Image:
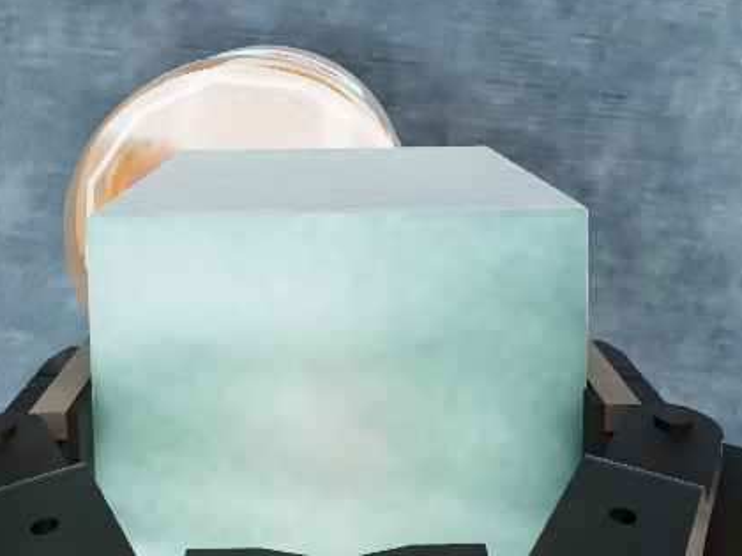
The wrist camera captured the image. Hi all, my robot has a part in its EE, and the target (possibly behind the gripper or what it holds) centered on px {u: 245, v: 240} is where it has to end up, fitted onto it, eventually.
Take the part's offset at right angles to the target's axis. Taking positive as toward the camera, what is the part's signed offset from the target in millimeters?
-9.3 mm
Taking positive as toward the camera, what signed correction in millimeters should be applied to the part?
+9.3 mm
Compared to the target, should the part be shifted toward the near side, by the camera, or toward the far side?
Toward the near side, 9.3 mm.
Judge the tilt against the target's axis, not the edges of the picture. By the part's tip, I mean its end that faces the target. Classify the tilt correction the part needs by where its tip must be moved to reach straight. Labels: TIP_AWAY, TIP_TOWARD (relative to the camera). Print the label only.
TIP_TOWARD
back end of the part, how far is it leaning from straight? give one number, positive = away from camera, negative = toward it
-4.8°
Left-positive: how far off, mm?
-23.3 mm
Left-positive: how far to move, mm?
23.3 mm
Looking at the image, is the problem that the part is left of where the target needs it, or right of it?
It's right of it.
